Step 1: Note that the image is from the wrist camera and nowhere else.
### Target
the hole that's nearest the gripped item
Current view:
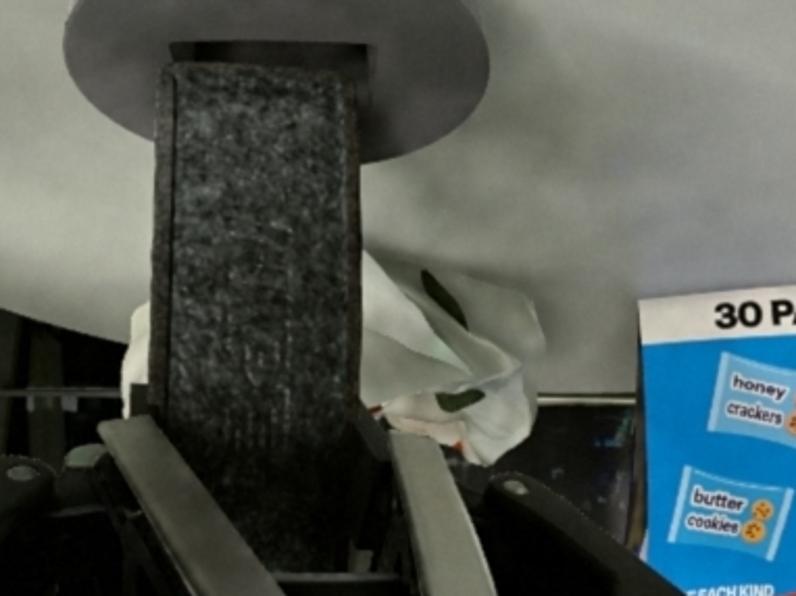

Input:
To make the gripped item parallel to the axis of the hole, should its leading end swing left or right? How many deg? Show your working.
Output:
Leading end at (251, 88)
50 mm back along its center line: (252, 274)
If it were straight, that would be at (241, 266)
The difference has a component of 10.9 px right
At about 4.14 px/mm, that's 10.9 / 4.14 = 2.6 mm
Its tail end leans asin(2.6 / 50) = 3° that way, so its leading end points left
Final answer: 3° right
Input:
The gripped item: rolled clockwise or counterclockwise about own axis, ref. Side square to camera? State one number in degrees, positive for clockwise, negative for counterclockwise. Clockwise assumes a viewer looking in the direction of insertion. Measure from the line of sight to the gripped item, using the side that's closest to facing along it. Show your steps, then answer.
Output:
Across its leading end, its midline runs from (164, 85) to (337, 94)
Square to the camera, that would run from (165, 89) to (338, 90)
So it's rolled about 6° clockwise
Final answer: 6
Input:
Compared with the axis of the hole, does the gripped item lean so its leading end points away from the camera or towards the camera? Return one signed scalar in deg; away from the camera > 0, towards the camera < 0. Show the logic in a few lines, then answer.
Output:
If it were straight, the gripped item would be seen about 57° from end-on
It's seen about 65° from end-on
Its tail end leans 65 - 57 = 8° away from the camera, so its leading end points towards the camera
Final answer: -8
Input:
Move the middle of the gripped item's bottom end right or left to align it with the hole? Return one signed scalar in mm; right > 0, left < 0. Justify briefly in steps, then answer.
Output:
Leading end at (251, 88), hole at (275, 78)
Gap along the axis ≈ 3.7 mm
Pushed straight in, it lands at (252, 76)
Its miss has a component of 23.5 px left
Scale that way ≈ 3.81 px/mm
Offset = 23.5 / 3.81 = 6.2 mm
Final answer: 6.2
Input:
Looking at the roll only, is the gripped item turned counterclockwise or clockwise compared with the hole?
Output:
clockwise
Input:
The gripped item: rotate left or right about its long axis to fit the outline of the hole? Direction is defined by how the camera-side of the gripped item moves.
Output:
left
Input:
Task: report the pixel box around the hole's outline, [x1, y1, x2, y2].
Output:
[166, 41, 379, 116]
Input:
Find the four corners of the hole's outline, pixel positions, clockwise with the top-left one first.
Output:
(166, 41), (379, 44), (370, 116), (189, 111)
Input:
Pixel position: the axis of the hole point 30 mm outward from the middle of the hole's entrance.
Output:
(272, 179)
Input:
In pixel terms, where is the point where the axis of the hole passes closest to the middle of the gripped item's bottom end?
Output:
(275, 90)
